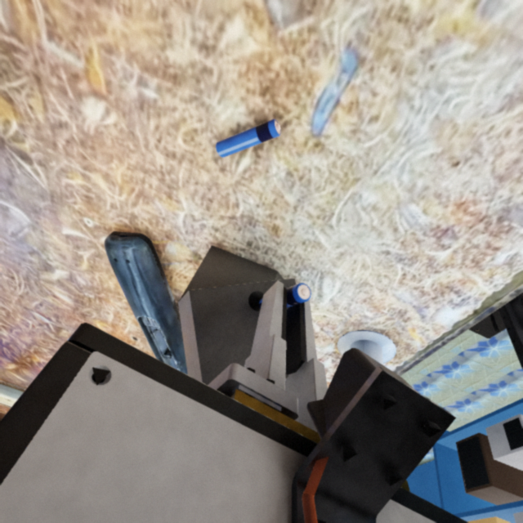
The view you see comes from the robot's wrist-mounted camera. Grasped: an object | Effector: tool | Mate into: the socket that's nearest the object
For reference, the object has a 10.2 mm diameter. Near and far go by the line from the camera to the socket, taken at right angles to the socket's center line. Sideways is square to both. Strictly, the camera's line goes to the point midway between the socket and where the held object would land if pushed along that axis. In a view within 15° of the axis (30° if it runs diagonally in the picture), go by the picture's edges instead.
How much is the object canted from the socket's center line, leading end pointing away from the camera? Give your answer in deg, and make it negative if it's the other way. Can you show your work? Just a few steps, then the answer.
If it were straight, the object would be seen about 27° from end-on
It's seen about 31° from end-on
Its rear end leans 31 - 27 = 4° away from the camera, so its leading end points towards the camera
So: -4

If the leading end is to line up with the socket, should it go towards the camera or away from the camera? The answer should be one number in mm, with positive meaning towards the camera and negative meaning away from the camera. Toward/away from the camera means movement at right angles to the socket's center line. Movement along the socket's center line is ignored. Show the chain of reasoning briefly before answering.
Leading end at (265, 305), socket at (258, 301)
Gap along the axis ≈ 4.1 mm
Pushed straight in, it lands at (262, 307)
Its miss has a component of 1.7 px away from the camera
Scale that way ≈ 1.4 px/mm
Offset = 1.7 / 1.4 = 1.2 mm
So: 1.2

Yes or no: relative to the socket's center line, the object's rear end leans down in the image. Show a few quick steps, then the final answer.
Leading end at (265, 305)
30 mm back along its center line: (291, 296)
If it were straight, that would be at (287, 295)
The difference has a component of 2.4 px down in the image
At about 1.83 px/mm, that's 2.4 / 1.83 = 1.3 mm
Its rear end leans asin(1.3 / 30) = 2° that way, so its leading end points up in the image
So: yes

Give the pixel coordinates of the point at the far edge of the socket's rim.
(266, 297)

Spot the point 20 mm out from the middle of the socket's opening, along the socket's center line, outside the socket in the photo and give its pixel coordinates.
(271, 294)

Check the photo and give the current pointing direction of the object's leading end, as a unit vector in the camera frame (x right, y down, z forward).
[-0.48, 0.29, 0.83]

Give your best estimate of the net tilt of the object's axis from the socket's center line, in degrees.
5
